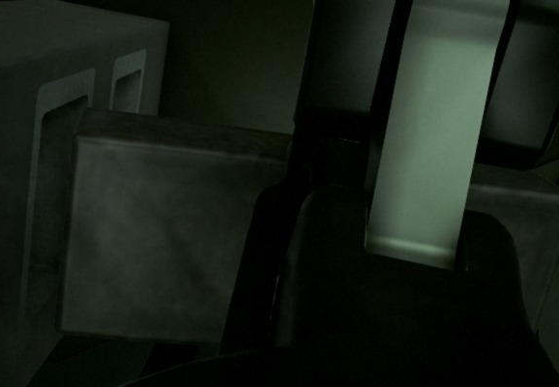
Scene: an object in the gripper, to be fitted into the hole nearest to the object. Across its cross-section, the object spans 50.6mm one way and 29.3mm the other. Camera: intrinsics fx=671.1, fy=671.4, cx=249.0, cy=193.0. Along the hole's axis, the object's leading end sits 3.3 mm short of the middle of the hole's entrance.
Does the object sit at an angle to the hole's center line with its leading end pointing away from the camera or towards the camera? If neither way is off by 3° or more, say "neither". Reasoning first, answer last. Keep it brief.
If it were straight, the object would be seen about 73° from end-on
It's seen about 86° from end-on
Its back end leans 86 - 73 = 13° away from the camera, so its leading end points towards the camera
Answer: Towards
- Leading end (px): (68, 216)
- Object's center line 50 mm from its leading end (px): (266, 237)
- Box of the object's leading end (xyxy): [52, 105, 83, 336]
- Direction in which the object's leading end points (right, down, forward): [-0.98, -0.11, -0.18]
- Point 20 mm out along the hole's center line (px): (136, 222)
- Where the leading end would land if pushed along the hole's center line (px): (55, 213)
